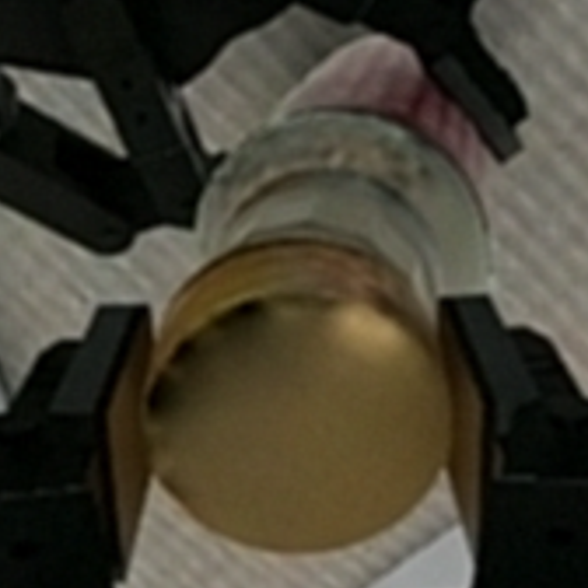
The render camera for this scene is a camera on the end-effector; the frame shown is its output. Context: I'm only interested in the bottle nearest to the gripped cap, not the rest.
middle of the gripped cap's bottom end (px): (296, 368)
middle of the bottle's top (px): (307, 332)
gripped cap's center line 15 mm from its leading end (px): (296, 423)
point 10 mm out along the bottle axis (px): (297, 358)
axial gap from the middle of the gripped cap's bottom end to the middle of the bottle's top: 8 mm
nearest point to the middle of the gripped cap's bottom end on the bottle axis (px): (299, 353)
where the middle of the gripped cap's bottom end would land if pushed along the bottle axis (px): (304, 347)

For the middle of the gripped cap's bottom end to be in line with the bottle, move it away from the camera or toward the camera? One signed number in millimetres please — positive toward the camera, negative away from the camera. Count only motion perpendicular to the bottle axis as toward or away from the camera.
2

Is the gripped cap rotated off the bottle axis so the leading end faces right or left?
left

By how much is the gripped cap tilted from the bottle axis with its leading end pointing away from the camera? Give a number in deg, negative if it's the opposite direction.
-3

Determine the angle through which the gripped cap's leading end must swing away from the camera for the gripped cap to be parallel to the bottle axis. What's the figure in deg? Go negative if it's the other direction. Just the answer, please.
3
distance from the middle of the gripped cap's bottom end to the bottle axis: 2 mm
